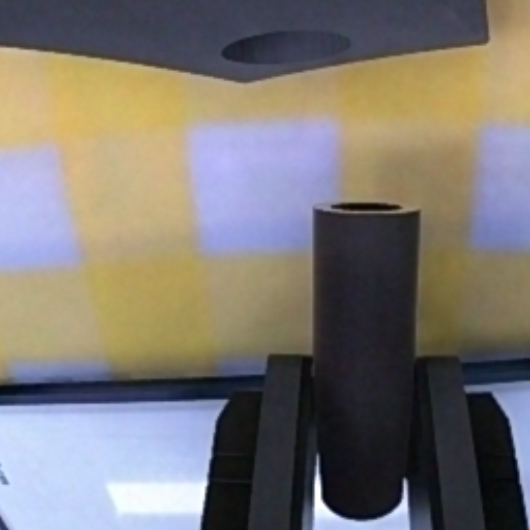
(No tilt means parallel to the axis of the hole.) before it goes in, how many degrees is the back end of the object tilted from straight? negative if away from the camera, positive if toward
-4°
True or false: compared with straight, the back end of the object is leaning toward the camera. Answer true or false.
false
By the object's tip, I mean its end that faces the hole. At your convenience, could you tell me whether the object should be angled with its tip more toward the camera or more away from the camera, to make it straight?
Away
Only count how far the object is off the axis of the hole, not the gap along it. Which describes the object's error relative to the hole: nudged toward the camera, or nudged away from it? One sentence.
It's nudged away from the camera.
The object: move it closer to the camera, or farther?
Closer
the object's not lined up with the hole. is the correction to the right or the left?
to the left
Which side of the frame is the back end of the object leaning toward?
Left
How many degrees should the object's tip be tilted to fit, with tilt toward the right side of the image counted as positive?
-4°
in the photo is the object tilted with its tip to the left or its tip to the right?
right
